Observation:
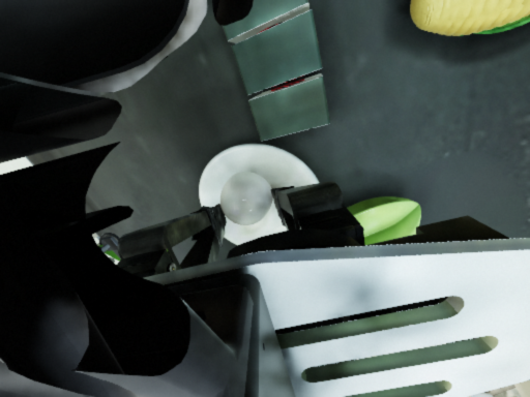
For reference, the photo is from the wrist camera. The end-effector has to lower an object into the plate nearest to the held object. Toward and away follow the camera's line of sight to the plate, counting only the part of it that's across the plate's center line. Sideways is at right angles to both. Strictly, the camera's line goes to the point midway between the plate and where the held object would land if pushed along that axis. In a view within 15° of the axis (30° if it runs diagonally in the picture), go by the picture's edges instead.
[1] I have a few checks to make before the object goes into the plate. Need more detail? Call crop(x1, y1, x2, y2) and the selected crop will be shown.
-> crop(100, 20, 340, 260)
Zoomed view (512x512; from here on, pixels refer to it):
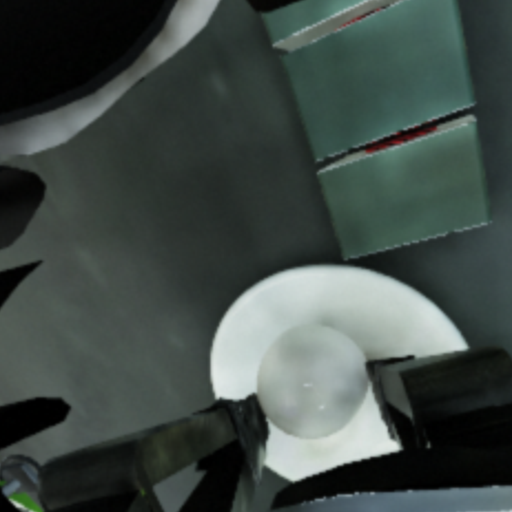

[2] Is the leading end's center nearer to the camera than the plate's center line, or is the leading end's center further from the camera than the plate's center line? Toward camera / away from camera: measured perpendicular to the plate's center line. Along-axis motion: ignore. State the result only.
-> Nearer

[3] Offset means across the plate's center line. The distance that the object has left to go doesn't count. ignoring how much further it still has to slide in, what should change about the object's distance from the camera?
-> make it farther

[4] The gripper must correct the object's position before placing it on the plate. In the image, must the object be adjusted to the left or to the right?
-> To the right

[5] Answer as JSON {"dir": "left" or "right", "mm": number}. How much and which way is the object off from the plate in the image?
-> {"dir": "left", "mm": 10.6}

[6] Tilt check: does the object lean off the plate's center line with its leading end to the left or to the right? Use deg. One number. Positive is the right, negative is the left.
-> -2
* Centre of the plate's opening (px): (337, 399)
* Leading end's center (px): (317, 372)
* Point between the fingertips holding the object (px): (317, 387)
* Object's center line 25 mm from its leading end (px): (298, 412)
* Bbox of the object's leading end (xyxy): [265, 323, 370, 416]
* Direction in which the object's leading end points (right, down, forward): [0.16, -0.51, 0.84]
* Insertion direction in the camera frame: [0.19, -0.51, 0.84]
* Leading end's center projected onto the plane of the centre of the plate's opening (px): (318, 370)
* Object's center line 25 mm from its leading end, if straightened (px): (296, 412)
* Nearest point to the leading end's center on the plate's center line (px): (336, 401)
